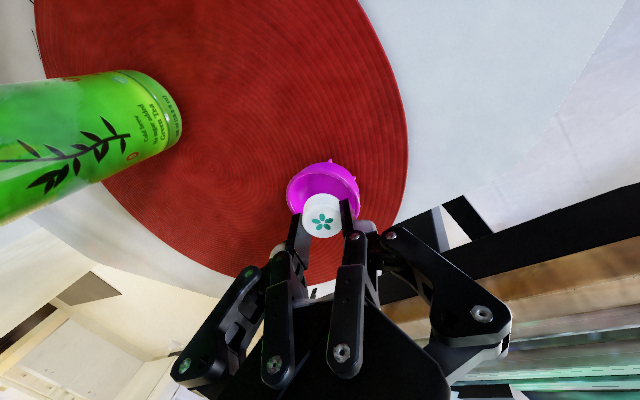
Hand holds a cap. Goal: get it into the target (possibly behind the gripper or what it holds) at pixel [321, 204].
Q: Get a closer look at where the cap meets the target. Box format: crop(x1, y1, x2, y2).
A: crop(250, 130, 410, 290)
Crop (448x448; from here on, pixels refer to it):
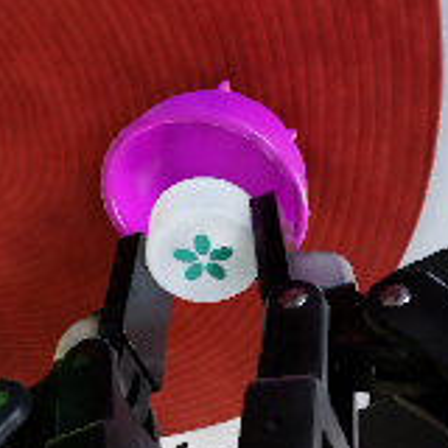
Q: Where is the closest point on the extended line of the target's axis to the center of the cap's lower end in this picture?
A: (194, 219)
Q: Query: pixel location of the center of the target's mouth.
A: (199, 207)
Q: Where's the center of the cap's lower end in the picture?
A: (205, 223)
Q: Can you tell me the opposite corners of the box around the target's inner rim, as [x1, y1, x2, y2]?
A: [109, 122, 295, 280]
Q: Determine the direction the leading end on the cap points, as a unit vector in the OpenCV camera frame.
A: [0.03, -0.53, 0.84]
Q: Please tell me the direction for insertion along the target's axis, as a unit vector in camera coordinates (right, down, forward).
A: [0.26, -0.55, 0.79]
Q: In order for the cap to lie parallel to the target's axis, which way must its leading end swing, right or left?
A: right
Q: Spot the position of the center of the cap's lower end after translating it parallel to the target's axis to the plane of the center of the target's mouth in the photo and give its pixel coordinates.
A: (210, 211)
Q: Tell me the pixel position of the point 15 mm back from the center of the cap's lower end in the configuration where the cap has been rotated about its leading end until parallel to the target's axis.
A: (190, 258)
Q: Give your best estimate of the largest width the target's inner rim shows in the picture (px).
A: 193 px
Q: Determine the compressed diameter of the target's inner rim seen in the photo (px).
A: 150 px
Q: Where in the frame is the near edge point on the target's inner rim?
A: (232, 130)
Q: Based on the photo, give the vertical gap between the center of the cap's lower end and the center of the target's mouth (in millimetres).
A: 5.7 mm
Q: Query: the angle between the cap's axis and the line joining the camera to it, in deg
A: 35 degrees
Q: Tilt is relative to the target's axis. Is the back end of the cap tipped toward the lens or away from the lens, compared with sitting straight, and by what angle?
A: Toward the lens, 7°
